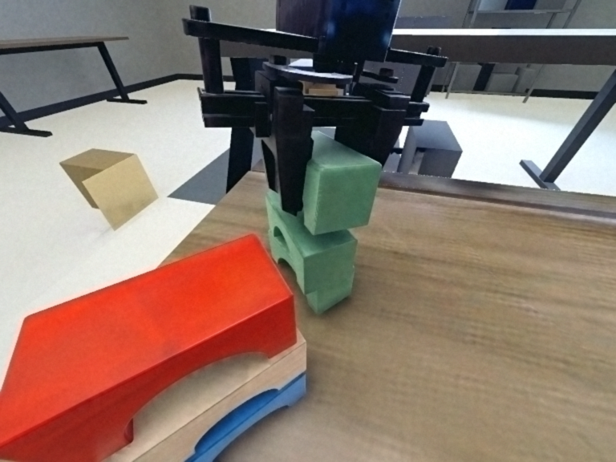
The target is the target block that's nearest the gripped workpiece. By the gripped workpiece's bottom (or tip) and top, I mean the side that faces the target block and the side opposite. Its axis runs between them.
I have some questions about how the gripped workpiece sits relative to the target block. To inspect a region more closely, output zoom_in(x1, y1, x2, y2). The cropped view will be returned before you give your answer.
zoom_in(250, 100, 430, 280)
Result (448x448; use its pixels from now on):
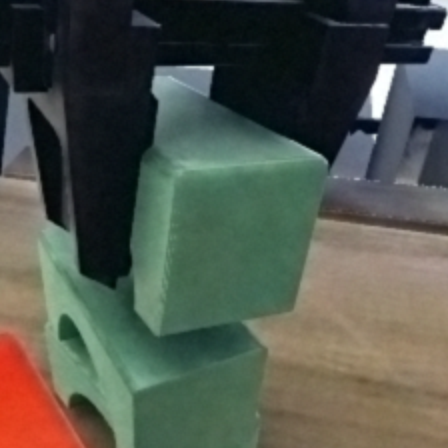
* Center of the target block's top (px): (140, 281)
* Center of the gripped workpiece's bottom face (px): (159, 252)
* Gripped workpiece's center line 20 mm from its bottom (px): (166, 163)
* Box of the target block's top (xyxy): [38, 206, 269, 391]
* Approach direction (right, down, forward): [0.00, 0.75, 0.66]
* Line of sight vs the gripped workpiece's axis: 63°
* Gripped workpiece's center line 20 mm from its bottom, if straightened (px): (160, 168)
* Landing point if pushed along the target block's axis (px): (159, 276)
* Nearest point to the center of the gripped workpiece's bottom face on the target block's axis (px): (140, 256)
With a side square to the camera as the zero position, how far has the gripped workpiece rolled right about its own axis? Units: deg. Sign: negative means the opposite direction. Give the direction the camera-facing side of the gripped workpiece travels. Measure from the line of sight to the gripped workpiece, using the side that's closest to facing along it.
27
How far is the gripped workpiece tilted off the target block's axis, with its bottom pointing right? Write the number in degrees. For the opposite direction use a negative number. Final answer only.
-4
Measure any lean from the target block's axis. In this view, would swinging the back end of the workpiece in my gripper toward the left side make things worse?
No
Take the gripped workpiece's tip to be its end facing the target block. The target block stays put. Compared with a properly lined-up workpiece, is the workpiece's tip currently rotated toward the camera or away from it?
The tip is rotated 7° toward the camera.
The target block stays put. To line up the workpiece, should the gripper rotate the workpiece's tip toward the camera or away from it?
Rotate the tip 7° away from the camera.
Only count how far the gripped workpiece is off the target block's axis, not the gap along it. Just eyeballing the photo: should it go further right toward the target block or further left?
It should go further left.
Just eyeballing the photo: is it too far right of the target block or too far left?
It's too far right.
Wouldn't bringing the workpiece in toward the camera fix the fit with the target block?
Yes
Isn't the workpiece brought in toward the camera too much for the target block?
No
